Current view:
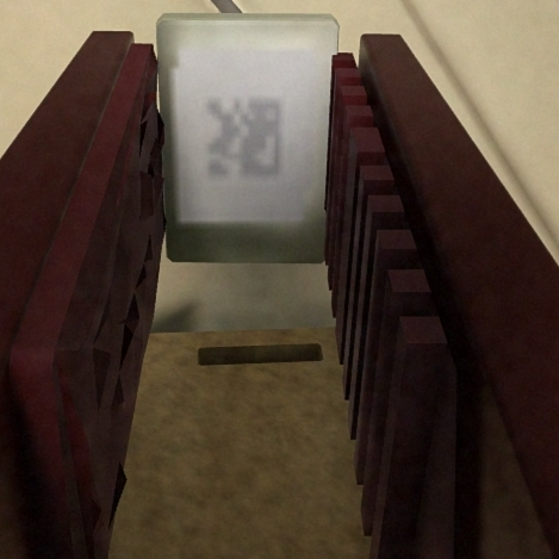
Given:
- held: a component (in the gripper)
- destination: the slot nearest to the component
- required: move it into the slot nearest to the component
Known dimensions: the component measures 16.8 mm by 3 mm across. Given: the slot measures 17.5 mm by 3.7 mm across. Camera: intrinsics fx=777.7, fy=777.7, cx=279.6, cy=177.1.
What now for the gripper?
Swing the component's back end 4° toward the viewer, pivoting on its leading end. Move the component 1.7 mm to the right and 15.8 mm away from the viewer. Then slide it straight in.

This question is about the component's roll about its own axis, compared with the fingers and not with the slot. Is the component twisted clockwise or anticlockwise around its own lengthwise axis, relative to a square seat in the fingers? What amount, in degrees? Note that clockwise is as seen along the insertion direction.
Anticlockwise, 1°
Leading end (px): (246, 259)
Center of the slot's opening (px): (260, 354)
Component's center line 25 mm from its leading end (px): (248, 24)
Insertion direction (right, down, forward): [-0.02, 0.87, 0.48]
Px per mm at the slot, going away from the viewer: 4.9
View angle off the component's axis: 59°
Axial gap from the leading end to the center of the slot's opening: 27.2 mm
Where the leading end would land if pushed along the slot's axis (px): (246, 442)
